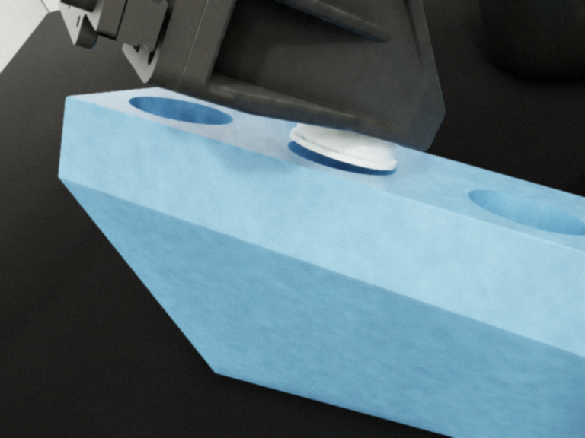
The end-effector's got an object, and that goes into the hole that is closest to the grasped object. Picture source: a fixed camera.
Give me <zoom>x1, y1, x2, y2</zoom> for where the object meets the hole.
<zoom>220, 90, 420, 290</zoom>
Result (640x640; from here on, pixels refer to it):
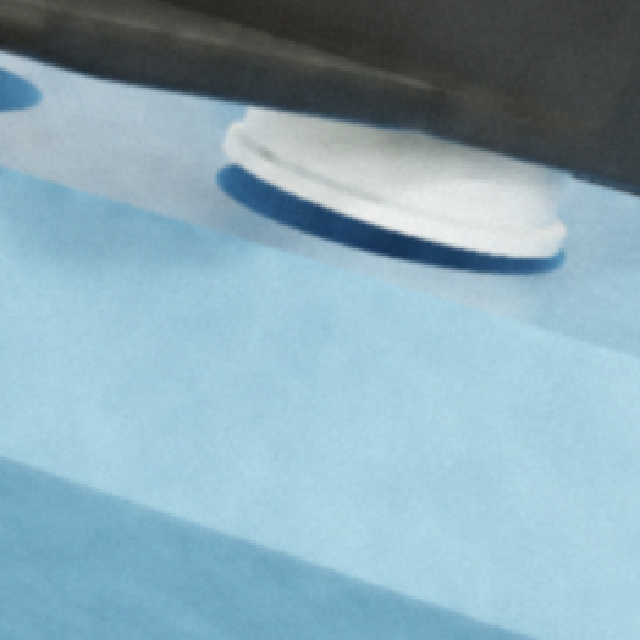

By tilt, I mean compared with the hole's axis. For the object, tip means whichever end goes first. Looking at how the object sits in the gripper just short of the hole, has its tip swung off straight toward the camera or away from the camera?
Its tip has swung 2° toward the camera.

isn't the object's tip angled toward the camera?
yes

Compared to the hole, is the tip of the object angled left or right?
Left.

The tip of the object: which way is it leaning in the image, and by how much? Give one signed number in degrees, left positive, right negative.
4°

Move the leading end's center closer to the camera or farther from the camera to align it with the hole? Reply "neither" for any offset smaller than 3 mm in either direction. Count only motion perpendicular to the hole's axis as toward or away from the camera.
farther

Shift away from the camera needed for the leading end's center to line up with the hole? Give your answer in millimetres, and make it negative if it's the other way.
8.7
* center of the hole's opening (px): [391, 214]
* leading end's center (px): [391, 195]
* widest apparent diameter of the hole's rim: 360 px
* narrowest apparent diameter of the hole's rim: 77 px
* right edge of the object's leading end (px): [560, 247]
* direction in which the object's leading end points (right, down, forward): [-0.28, 0.91, 0.30]
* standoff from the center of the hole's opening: 3.7 mm
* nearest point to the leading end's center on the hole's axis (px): [400, 177]
